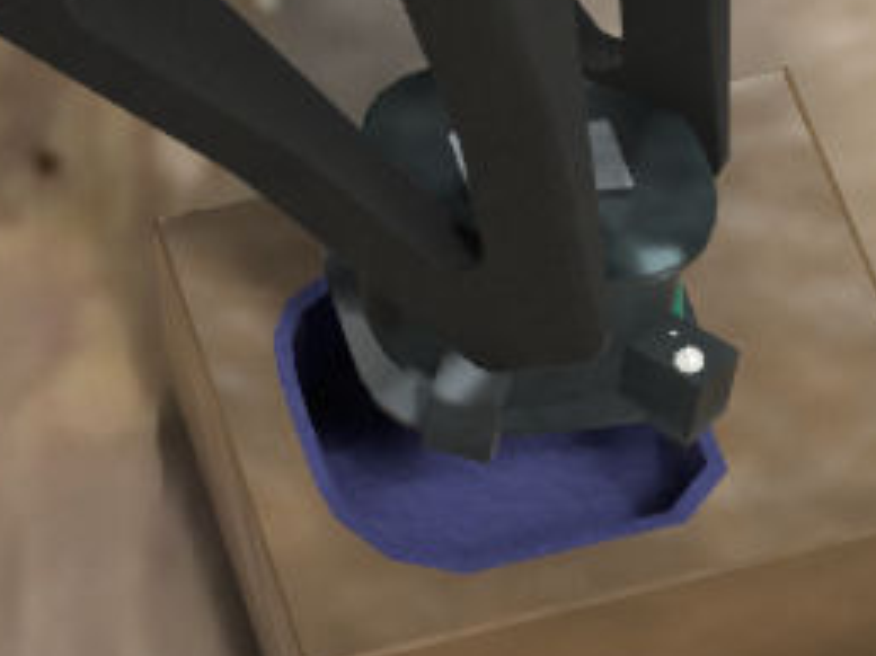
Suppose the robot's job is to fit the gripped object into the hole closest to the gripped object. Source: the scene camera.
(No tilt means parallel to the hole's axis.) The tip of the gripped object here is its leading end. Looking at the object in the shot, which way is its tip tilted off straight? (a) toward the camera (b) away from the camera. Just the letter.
a

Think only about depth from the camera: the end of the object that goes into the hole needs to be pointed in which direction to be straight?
Away from the camera

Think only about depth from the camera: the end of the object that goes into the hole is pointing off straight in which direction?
Toward the camera

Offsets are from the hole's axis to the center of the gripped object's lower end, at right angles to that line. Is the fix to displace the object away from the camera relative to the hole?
Yes

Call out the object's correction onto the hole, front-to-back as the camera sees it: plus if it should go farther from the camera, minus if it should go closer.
+1 mm

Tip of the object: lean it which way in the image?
Right

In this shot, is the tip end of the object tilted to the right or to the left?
It's tilted to the left.

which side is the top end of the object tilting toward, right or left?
right

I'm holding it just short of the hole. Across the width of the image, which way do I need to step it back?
To the left.

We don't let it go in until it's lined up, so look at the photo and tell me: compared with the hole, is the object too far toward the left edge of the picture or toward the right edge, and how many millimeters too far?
Toward the right edge, 3 mm
